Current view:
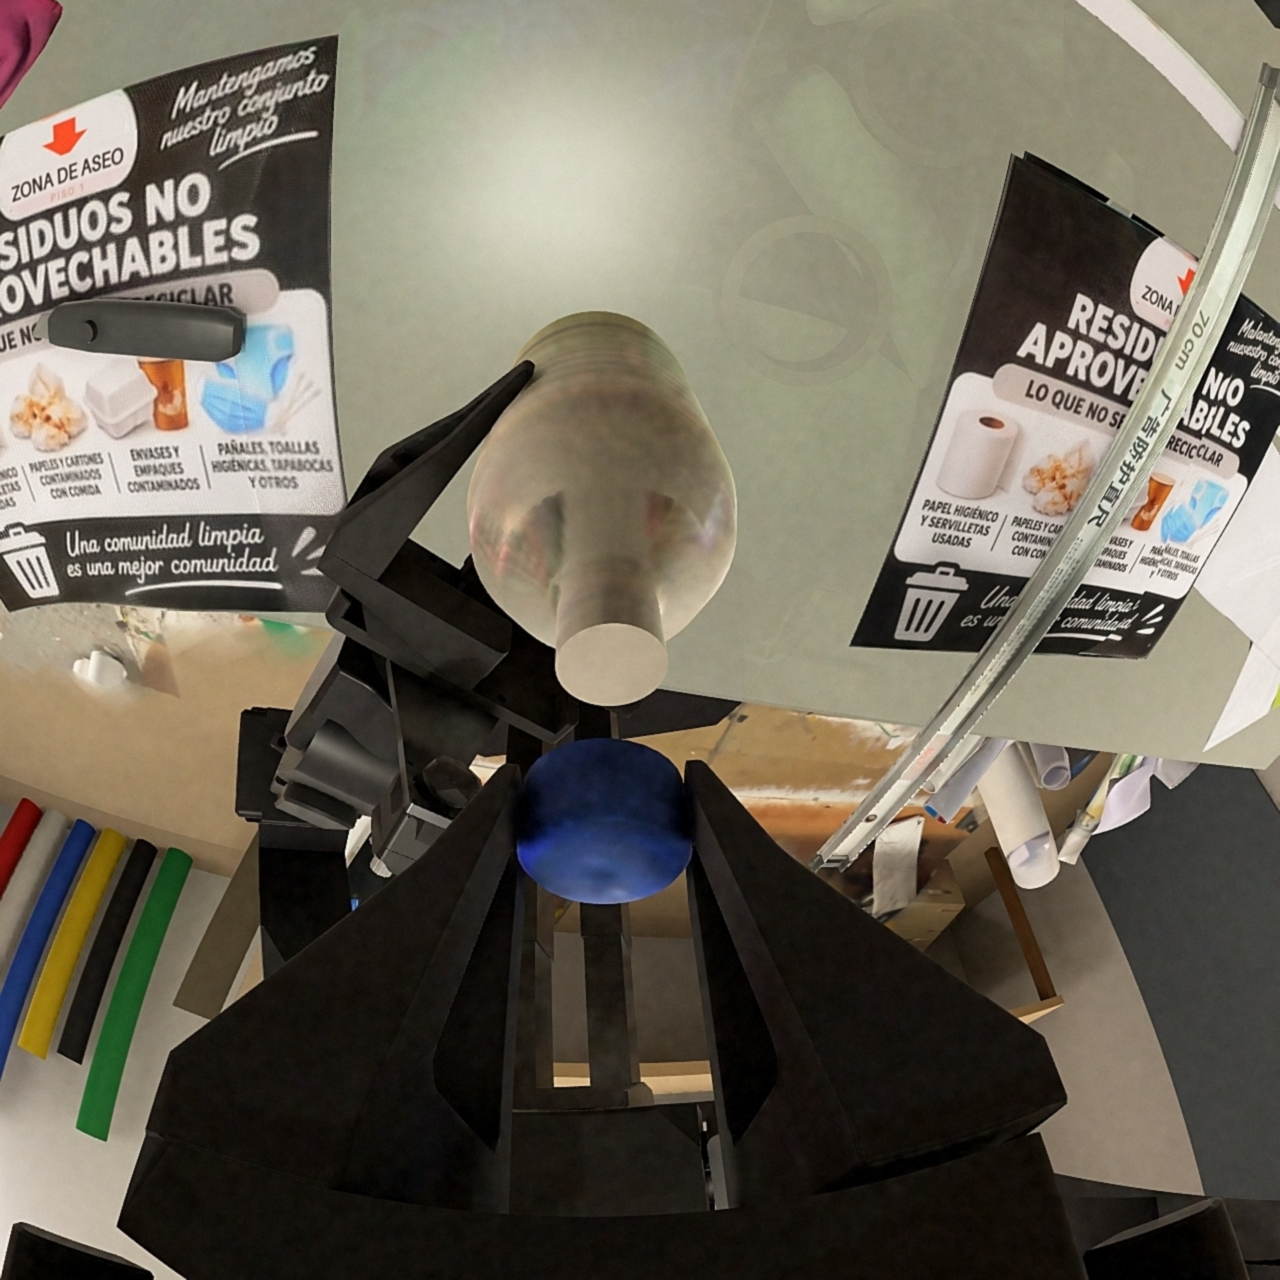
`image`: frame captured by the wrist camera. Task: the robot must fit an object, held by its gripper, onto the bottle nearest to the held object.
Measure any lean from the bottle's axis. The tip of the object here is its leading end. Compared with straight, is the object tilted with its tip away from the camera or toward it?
It's tilted with its tip away from the camera.
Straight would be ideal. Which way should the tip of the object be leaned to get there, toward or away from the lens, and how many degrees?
Toward the lens, 5°
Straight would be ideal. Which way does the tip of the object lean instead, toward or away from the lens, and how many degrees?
Away from the lens, 5°
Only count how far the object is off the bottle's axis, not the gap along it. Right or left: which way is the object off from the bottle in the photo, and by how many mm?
Left, 3 mm
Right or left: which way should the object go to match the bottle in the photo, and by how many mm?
Right, 3 mm
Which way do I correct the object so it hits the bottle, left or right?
right
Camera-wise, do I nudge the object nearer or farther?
farther
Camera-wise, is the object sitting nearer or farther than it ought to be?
nearer
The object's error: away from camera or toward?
Toward the camera.
